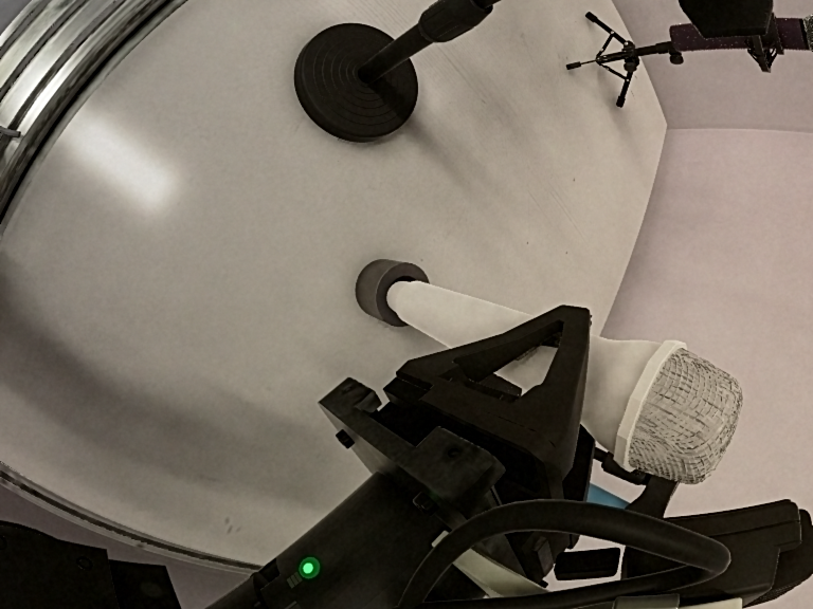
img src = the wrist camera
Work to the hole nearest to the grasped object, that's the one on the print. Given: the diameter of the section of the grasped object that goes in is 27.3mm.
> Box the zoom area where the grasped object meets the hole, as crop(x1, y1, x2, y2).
crop(330, 190, 510, 370)
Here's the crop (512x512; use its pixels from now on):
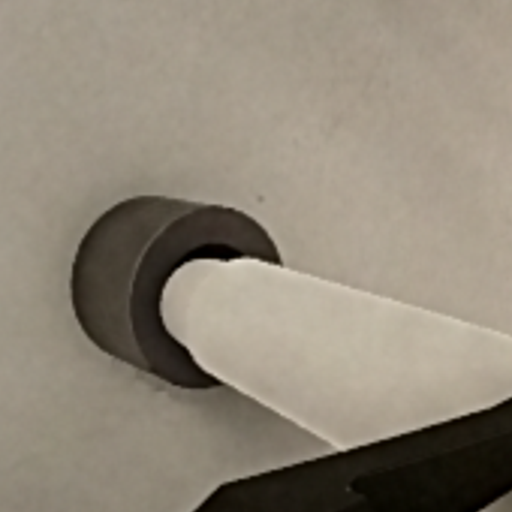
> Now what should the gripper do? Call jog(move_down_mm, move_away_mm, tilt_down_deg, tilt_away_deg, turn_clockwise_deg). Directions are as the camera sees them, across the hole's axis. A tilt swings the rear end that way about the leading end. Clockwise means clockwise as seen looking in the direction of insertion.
jog(-1.7, 6.0, -3, 4, 0)
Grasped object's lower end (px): [199, 301]
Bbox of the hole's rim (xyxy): [162, 243, 257, 354]
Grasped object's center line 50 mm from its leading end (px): [297, 343]
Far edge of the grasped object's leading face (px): [234, 312]
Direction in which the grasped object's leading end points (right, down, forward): [-0.47, -0.21, 0.86]
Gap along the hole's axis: 3.6 mm
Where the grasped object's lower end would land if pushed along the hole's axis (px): [192, 299]
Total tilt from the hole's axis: 5°
